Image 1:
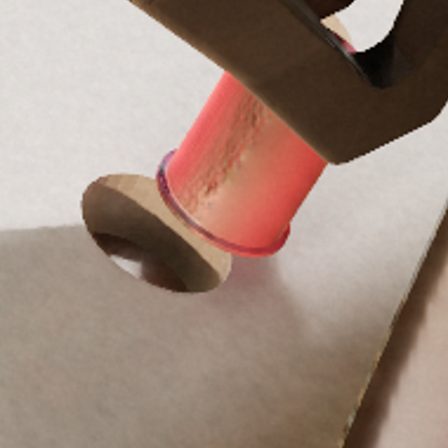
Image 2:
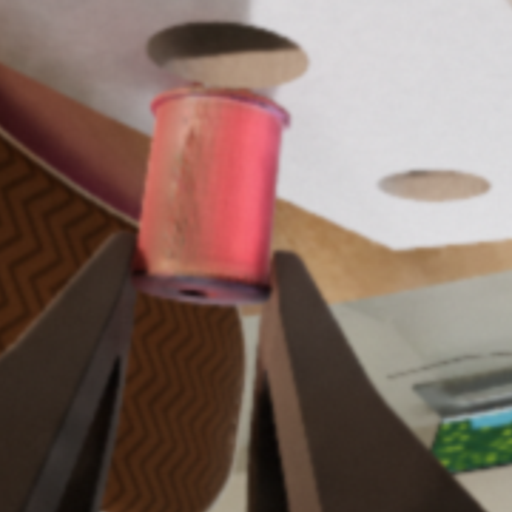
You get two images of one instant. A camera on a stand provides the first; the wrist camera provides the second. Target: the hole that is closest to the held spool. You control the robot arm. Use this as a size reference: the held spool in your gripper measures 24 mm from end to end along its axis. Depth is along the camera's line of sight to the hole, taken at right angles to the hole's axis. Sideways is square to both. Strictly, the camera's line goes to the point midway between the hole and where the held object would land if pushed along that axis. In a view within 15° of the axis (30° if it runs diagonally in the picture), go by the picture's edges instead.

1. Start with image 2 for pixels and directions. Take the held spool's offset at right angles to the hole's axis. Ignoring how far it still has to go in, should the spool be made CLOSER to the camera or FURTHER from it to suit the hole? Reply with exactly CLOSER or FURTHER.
CLOSER
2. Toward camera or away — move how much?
7.5 mm toward the camera.
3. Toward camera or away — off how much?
7.5 mm away from the camera.
